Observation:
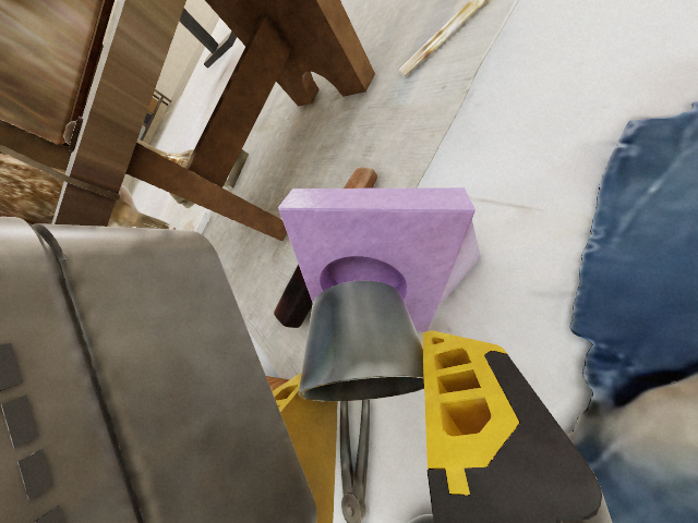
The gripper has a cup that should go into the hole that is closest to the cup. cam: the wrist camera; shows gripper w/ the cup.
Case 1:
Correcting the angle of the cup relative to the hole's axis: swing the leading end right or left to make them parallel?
Right
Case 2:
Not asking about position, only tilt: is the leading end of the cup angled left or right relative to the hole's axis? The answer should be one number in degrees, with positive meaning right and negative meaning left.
-14
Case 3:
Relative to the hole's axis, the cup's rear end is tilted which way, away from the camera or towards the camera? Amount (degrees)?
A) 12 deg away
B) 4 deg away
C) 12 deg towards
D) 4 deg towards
B
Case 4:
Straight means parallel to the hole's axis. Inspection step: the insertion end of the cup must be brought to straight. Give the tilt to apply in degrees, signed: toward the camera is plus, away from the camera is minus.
-4°
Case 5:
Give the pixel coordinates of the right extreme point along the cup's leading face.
[400, 302]
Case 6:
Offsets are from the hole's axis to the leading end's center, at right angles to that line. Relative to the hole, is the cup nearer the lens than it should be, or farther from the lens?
Nearer
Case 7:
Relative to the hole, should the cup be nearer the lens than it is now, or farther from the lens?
Farther
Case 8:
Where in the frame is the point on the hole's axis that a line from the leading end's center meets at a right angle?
[358, 310]
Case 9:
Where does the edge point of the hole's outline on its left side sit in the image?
[319, 280]
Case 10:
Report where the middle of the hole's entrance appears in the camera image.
[362, 288]
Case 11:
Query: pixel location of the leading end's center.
[357, 303]
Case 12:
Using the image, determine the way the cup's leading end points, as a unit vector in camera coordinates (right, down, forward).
[-0.07, -0.76, 0.64]
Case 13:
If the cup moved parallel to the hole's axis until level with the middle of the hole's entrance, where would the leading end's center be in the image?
[361, 280]
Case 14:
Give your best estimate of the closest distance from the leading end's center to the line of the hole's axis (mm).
7.4
